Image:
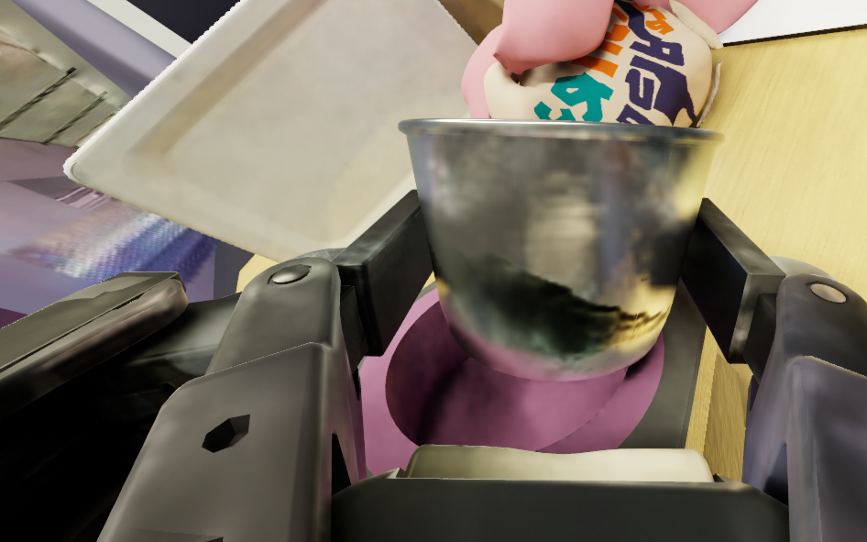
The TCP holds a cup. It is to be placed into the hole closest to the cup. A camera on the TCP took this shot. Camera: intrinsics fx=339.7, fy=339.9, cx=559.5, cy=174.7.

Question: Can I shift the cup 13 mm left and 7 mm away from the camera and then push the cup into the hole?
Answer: No. Tilt the cup's back end 11° left and 10° toward the camera, pivoting on its leading end. Then make that move, and slide it straight in.
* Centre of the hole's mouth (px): (513, 331)
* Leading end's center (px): (554, 315)
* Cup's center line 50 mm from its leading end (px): (561, 139)
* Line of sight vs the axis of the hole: 50°
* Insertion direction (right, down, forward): [0.12, 0.95, 0.29]
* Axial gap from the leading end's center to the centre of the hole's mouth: 8 mm
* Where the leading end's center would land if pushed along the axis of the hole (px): (557, 338)
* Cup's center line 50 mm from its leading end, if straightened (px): (529, 143)
